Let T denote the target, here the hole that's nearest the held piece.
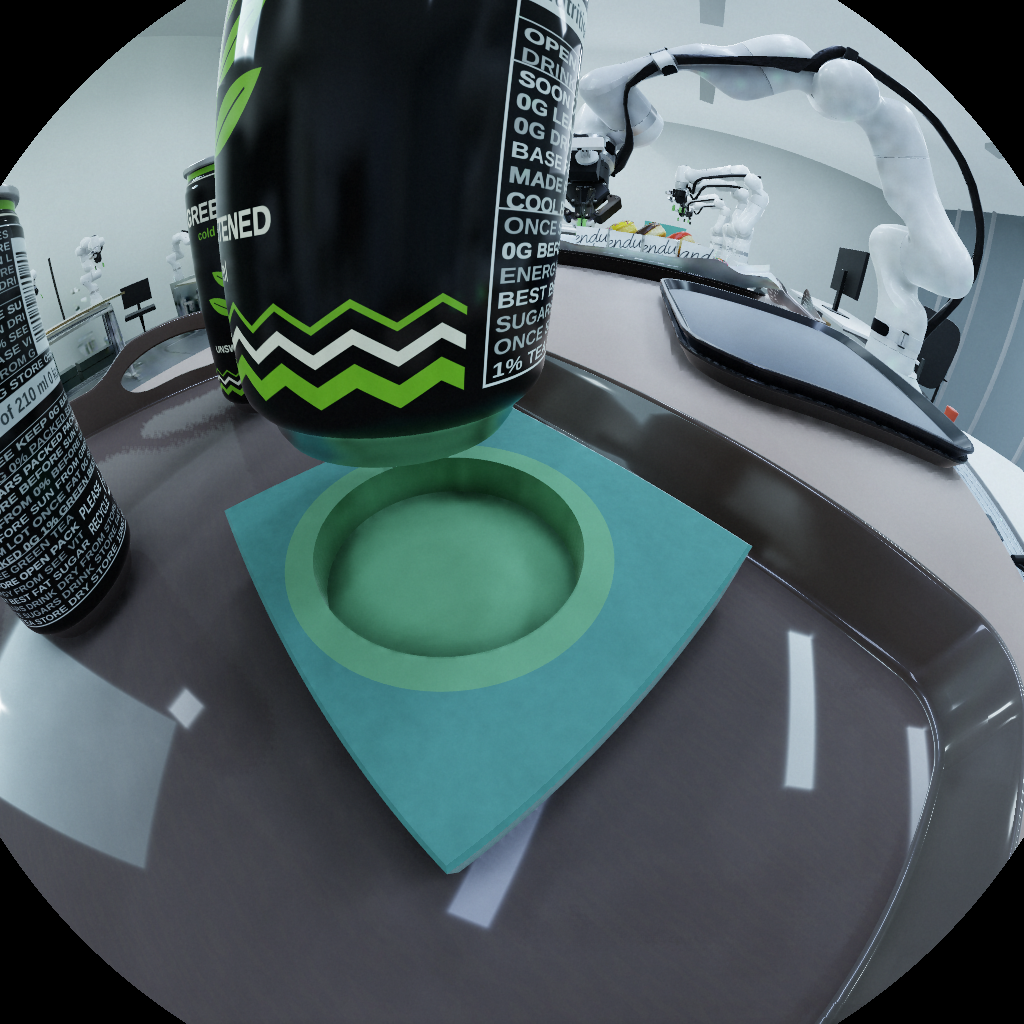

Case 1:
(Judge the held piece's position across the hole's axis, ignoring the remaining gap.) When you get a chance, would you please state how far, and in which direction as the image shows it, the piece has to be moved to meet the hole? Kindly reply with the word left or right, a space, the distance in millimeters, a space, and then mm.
right 7 mm

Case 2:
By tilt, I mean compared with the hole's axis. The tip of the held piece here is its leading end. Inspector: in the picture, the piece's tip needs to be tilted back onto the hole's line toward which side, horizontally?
Right

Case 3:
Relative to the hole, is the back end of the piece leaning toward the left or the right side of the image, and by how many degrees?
Toward the right side, 2 degrees

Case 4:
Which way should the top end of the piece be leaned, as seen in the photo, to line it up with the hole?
Left

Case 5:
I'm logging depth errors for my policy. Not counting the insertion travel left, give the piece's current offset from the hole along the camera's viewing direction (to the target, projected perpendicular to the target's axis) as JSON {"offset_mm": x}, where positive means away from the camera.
{"offset_mm": 12}
